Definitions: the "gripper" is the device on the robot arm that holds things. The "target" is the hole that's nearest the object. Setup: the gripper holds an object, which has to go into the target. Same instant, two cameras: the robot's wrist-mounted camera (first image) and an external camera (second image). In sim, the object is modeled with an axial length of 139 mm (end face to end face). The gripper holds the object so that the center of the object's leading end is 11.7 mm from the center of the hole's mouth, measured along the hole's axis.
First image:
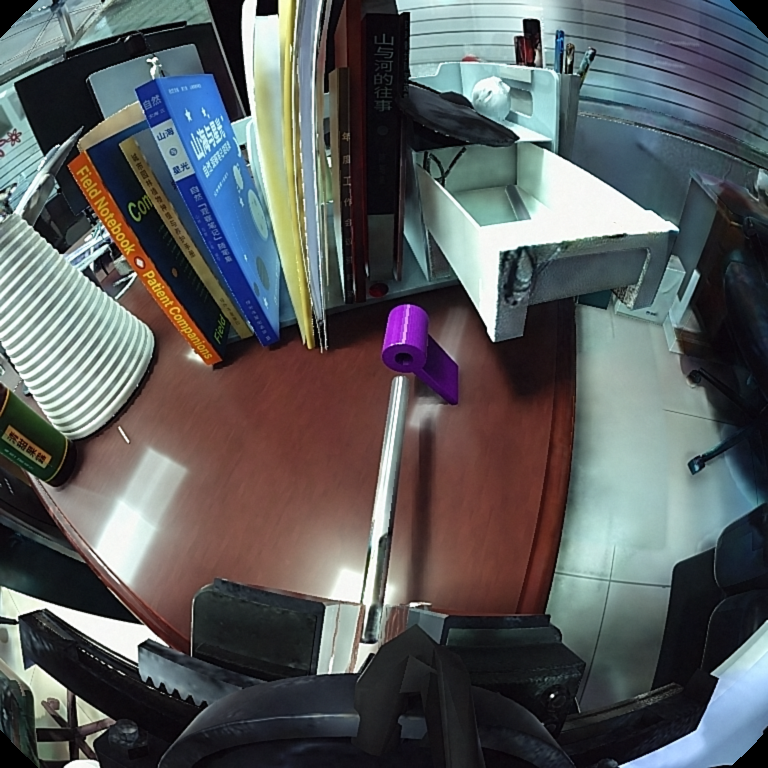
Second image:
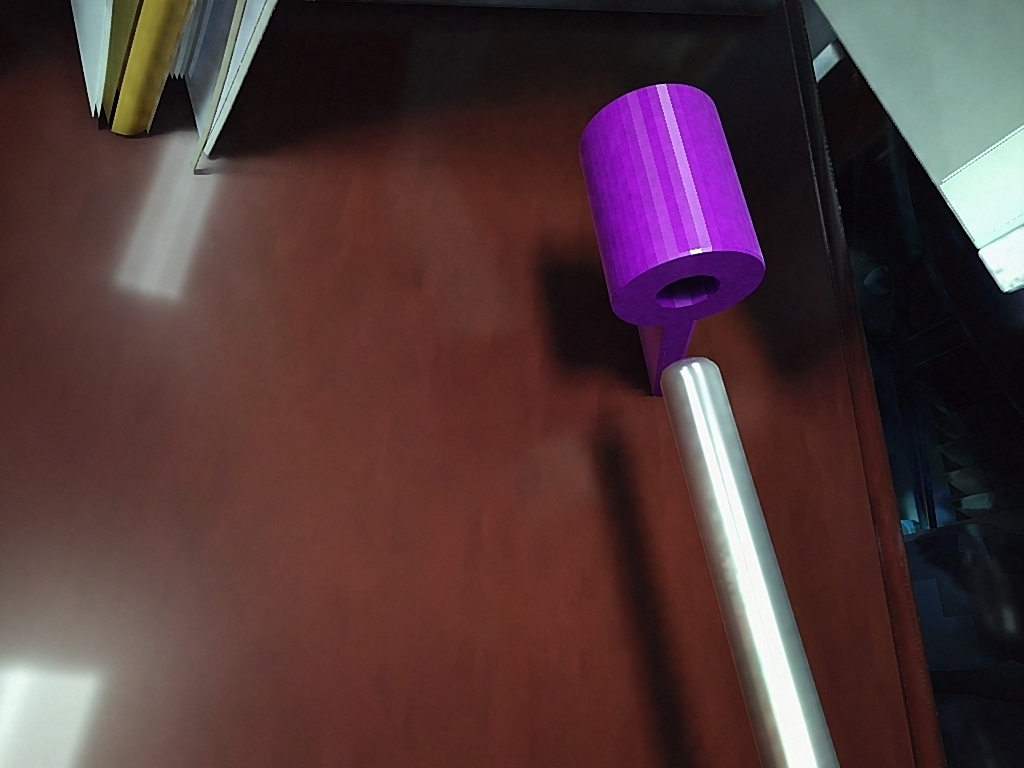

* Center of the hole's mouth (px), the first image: (403, 359)
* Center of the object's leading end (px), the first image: (401, 379)
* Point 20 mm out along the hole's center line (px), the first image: (400, 386)
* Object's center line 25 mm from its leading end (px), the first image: (396, 415)
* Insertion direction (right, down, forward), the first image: [0.13, -0.80, 0.59]
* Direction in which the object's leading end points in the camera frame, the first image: [0.12, -0.78, 0.62]
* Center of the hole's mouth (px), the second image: (687, 292)
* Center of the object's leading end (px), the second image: (685, 363)
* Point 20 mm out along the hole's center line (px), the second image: (715, 400)
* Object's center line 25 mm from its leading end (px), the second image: (726, 507)
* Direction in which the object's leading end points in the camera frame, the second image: [-0.16, -0.91, 0.38]
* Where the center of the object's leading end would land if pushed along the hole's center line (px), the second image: (670, 302)
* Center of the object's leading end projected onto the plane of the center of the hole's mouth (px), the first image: (403, 363)
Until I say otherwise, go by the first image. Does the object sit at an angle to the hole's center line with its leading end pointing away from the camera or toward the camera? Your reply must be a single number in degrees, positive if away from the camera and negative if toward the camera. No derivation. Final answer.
1.9
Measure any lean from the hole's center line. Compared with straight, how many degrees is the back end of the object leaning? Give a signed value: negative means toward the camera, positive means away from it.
-1.9°
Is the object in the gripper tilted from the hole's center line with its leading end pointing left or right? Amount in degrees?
Left, 0.3°
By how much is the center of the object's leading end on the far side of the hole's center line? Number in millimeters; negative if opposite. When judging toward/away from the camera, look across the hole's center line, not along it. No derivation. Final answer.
4.0
